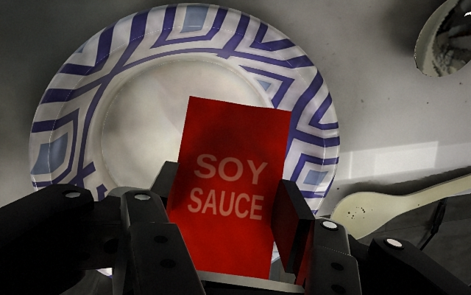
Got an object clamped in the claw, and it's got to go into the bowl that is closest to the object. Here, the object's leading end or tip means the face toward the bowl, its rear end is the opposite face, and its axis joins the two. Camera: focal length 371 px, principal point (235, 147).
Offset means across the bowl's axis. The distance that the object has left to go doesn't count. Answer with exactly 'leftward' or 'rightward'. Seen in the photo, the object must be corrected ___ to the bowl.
leftward

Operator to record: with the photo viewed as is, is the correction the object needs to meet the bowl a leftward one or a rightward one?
Leftward

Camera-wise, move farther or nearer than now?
Nearer

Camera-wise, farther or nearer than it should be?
Farther

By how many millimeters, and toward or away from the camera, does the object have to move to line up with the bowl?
5.0 mm toward the camera.

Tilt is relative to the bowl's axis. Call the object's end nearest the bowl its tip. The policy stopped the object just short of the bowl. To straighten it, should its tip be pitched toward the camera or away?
Its tip should be pitched toward the camera.

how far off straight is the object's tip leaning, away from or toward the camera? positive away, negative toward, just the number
+31°
